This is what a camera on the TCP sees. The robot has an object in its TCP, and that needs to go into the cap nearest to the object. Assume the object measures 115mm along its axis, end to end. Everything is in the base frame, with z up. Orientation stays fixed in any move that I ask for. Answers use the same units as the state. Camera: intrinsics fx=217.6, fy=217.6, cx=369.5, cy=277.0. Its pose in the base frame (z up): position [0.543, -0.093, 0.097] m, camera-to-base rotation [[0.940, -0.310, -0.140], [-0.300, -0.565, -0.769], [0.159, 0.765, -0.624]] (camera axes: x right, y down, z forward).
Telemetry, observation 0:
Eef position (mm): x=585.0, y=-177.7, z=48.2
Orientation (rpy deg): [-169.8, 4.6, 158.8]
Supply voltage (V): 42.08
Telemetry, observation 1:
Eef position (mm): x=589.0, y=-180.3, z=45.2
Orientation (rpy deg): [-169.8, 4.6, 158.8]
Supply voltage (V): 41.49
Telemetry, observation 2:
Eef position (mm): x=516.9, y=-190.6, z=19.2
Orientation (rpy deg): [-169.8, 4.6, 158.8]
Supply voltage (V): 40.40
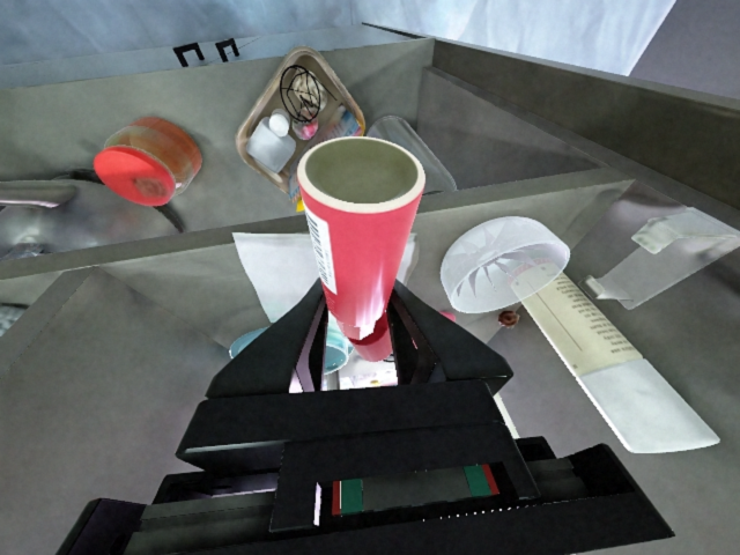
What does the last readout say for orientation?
[-169.8, 4.6, 158.8]
